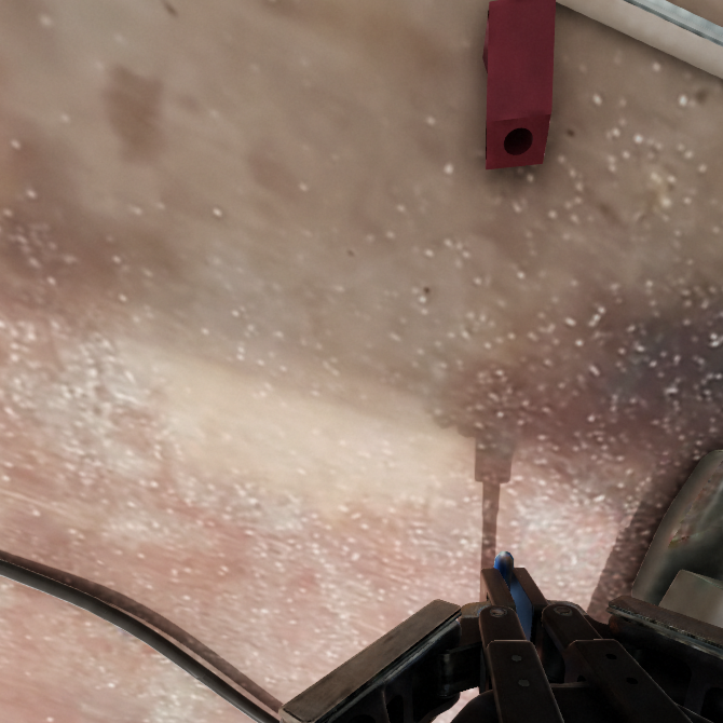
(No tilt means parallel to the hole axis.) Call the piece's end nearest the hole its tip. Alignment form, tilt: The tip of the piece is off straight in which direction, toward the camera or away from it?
The tip is off straight by 25° toward the camera.
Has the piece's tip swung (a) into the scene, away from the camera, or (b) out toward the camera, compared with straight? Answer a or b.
b
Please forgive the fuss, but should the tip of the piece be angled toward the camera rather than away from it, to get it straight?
No
